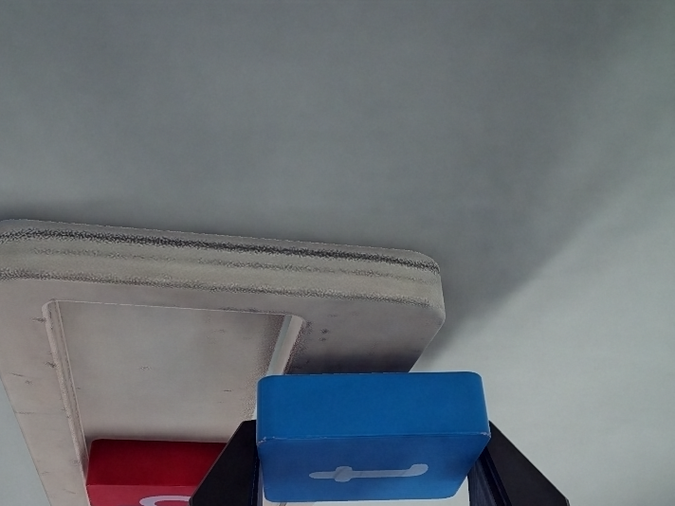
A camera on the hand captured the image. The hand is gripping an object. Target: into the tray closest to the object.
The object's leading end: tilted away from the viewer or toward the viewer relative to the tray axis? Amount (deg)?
0°
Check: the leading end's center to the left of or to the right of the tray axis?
right
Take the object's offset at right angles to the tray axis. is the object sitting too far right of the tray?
yes
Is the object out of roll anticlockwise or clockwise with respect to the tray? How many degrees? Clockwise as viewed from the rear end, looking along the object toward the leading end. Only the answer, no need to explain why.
anticlockwise, 10°
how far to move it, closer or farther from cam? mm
farther, 8.0 mm
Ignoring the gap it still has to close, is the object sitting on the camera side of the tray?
Yes
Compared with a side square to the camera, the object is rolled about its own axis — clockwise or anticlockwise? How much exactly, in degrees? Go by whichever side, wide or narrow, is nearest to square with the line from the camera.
clockwise, 5°
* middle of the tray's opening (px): (170,404)
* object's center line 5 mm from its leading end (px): (364,445)
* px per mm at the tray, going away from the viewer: 2.3
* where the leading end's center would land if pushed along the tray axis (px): (360,385)
